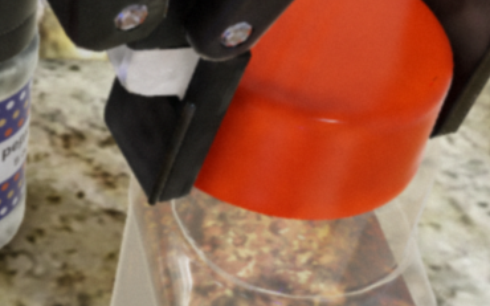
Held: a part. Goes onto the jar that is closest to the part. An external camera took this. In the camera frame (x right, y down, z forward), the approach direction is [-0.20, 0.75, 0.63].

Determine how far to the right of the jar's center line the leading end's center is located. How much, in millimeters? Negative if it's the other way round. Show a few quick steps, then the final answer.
Leading end at (276, 111), jar at (316, 124)
Gap along the axis ≈ 8.2 mm
Pushed straight on, it lands at (268, 143)
Its miss has a component of 42.2 px to the left
Scale that way ≈ 5.16 px/mm
Offset = 42.2 / 5.16 = 8.2 mm
Answer: -8.2
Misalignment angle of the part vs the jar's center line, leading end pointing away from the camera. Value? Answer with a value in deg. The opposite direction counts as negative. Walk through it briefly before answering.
If it were straight, the part would be seen about 50° from end-on
It's seen about 52° from end-on
Its top leans 52 - 50 = 2° further from the camera, so its leading end points nearer to the camera
Answer: -2
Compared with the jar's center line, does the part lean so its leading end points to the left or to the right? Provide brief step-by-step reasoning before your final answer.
Leading end at (276, 111)
20 mm back along its center line: (303, 26)
If it were straight, that would be at (297, 26)
The difference has a component of 5.8 px to the right
At about 5.67 px/mm, that's 5.8 / 5.67 = 1.0 mm
Its top leans asin(1.0 / 20) = 3° that way, so its leading end points to the left
Answer: Left
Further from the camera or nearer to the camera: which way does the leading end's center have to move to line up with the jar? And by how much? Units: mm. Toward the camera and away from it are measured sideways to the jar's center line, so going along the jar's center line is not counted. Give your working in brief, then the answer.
Leading end at (276, 111), jar at (316, 124)
Gap along the axis ≈ 8.2 mm
Pushed straight on, it lands at (268, 143)
Its miss has a component of 30.3 px nearer to the camera
Scale that way ≈ 3.37 px/mm
Offset = 30.3 / 3.37 = 9.0 mm
Answer: Further, 9.0 mm
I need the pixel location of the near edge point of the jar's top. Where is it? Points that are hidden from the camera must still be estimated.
(295, 213)
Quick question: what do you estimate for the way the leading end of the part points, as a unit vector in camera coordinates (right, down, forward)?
[-0.25, 0.75, 0.61]
